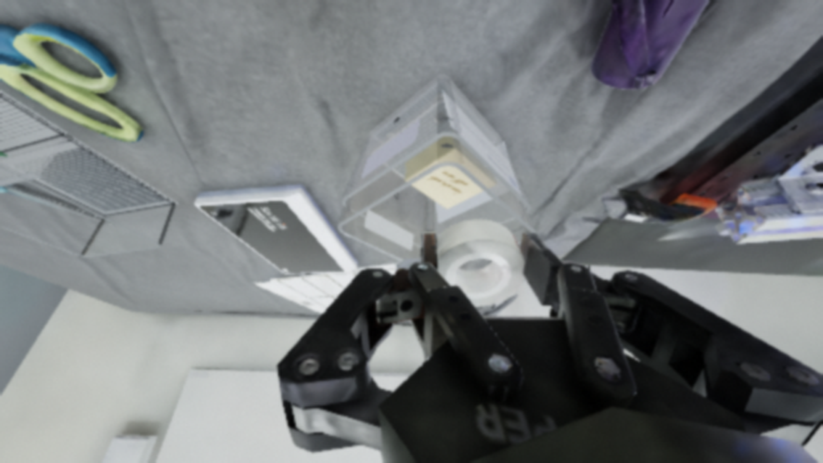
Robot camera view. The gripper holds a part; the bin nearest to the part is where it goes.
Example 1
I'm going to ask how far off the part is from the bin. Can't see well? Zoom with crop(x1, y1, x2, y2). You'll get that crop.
crop(210, 0, 660, 450)
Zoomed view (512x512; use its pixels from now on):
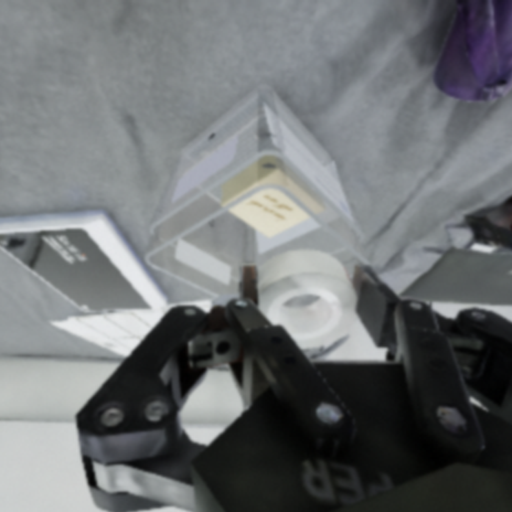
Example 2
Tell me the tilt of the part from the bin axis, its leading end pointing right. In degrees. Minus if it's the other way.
-4.0
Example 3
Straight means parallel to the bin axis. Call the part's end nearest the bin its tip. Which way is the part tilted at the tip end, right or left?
Left
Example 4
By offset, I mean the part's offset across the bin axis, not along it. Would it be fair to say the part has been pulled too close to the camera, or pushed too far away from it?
pulled
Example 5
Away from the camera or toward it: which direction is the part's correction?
Away from the camera.
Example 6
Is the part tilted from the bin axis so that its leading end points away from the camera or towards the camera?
away
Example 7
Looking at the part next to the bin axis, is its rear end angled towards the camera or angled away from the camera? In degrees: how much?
21.9° towards
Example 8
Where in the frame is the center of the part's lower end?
(298, 289)
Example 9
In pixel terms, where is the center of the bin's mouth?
(257, 264)
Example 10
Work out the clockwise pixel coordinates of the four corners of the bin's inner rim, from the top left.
(143, 260), (272, 183), (370, 269), (248, 309)
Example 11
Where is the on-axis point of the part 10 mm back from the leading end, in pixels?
(301, 302)
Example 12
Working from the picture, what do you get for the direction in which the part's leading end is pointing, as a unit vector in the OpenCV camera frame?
[0.01, -0.60, 0.80]
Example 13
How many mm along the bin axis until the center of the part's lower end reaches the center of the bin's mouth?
18.9 mm
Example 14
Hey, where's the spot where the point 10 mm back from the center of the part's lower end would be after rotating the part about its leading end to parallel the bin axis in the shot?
(300, 306)
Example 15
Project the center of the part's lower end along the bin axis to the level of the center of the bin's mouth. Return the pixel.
(296, 259)
